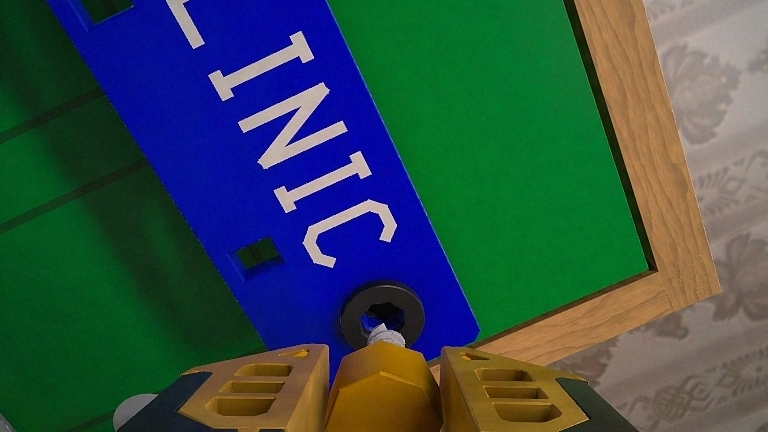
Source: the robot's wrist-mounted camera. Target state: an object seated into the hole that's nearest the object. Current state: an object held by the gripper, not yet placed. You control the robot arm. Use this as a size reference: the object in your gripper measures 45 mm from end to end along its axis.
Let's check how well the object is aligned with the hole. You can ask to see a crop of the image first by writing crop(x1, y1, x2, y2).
crop(290, 212, 510, 432)
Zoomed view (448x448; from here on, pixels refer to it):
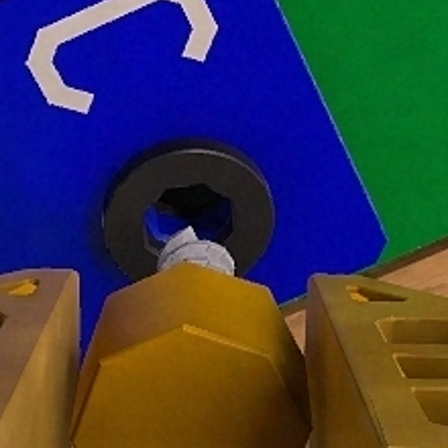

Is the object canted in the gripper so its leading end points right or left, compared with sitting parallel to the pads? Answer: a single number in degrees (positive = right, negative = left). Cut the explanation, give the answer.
0
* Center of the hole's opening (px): (190, 225)
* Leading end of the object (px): (195, 259)
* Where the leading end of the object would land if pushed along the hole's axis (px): (188, 220)
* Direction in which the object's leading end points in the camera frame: [0.02, -0.26, 0.96]

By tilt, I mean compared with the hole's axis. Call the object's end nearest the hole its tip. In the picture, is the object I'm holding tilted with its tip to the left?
No

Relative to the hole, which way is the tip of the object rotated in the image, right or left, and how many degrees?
Right, 5 degrees

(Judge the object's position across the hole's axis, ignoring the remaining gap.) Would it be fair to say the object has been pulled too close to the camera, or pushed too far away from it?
pulled

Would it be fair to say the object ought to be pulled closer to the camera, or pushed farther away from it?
pushed

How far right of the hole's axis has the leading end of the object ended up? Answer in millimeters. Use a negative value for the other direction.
-0.1
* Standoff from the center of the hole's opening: 9.7 mm

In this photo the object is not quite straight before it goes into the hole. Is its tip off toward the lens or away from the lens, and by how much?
Away from the lens, 11°

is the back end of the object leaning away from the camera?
no
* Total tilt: 12°
